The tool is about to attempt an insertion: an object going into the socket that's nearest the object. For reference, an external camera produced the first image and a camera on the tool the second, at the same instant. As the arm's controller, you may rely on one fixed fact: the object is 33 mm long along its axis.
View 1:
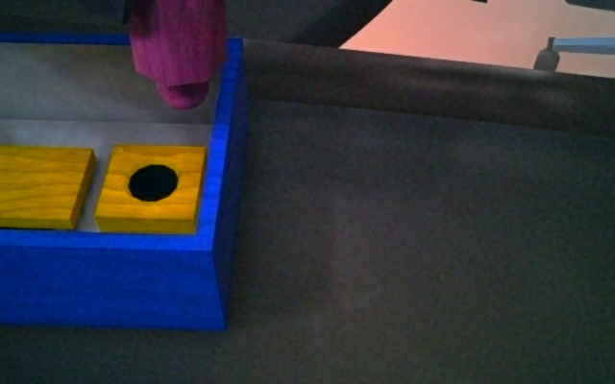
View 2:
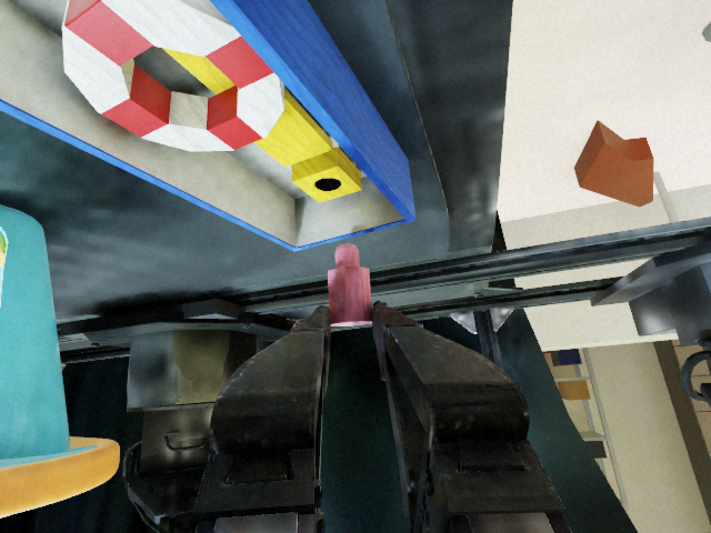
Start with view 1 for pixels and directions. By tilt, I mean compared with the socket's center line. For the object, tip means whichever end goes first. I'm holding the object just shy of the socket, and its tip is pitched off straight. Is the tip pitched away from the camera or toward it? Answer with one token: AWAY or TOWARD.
AWAY
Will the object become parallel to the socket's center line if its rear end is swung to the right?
No
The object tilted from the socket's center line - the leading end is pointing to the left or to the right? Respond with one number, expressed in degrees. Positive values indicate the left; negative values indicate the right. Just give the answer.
+2.2
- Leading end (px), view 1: (184, 96)
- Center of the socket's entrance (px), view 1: (152, 179)
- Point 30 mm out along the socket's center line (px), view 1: (127, 79)
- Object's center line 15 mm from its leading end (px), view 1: (178, 38)
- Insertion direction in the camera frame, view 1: [-0.01, 0.64, 0.77]
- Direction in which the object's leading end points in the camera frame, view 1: [-0.06, 0.61, 0.79]
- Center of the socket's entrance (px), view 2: (328, 186)
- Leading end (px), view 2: (346, 246)
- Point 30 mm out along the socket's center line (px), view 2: (332, 252)
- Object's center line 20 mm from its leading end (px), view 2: (349, 292)
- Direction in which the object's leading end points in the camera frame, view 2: [-0.07, -0.97, 0.25]
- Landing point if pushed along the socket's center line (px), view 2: (342, 195)
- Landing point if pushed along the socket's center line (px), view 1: (198, 176)
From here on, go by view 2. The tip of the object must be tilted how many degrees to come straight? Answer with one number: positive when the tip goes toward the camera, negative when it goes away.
-3.5°
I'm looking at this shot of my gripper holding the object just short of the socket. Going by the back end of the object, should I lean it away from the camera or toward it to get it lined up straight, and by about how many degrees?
Toward the camera, 3.5°
